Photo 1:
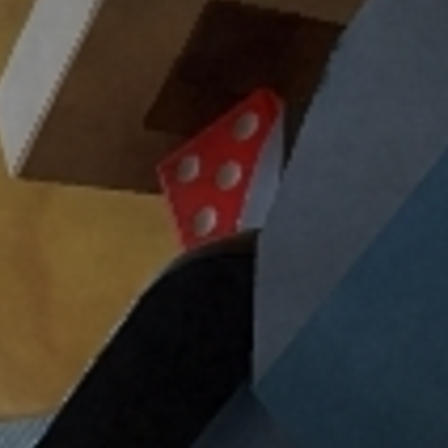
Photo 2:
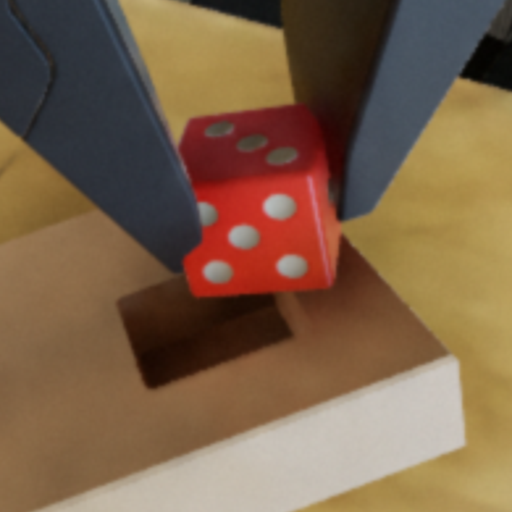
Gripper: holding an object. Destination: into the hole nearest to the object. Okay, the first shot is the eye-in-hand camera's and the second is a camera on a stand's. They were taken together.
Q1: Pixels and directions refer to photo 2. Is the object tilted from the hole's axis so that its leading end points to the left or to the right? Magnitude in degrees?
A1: 0°
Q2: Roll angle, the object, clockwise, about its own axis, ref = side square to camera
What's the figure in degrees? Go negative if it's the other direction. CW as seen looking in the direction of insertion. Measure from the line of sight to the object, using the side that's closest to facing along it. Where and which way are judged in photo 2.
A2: +12
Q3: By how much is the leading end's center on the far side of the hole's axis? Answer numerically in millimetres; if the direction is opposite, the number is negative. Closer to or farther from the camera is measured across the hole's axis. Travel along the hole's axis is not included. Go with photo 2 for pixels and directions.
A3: +5.4
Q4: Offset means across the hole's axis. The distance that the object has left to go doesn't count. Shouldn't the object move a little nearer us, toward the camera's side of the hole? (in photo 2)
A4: Yes
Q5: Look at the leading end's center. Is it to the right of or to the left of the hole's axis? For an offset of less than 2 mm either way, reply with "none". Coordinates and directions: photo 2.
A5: right
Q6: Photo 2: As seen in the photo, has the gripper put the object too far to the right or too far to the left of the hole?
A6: It has put it too far to the right.
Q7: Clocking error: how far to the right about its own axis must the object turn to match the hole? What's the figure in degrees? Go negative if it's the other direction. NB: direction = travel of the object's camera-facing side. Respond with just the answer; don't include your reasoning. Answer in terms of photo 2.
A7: +26
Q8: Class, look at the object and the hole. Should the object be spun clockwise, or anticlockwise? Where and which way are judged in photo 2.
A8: anticlockwise
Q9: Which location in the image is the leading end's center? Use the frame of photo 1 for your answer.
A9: x=247, y=155
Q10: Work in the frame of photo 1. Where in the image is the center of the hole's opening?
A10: x=247, y=78
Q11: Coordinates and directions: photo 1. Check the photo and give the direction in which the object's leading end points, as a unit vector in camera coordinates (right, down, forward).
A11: [-0.24, -0.74, 0.63]
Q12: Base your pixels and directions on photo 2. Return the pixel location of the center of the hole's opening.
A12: x=208, y=313
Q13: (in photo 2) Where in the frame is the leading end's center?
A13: x=269, y=254
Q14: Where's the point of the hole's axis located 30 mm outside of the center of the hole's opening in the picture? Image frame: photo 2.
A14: x=139, y=60
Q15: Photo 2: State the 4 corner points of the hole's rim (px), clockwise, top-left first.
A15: x=110, y=301, x=261, y=245, x=320, y=326, x=147, y=391
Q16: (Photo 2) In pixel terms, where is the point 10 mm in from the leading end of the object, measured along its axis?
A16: x=254, y=179
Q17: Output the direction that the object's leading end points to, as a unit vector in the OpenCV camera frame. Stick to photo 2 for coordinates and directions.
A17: [0.25, 0.76, 0.59]
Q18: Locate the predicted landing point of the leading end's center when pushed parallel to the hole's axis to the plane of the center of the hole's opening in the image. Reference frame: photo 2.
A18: x=273, y=268
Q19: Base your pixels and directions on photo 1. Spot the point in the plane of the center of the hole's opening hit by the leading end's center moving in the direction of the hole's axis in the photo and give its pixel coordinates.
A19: x=242, y=142
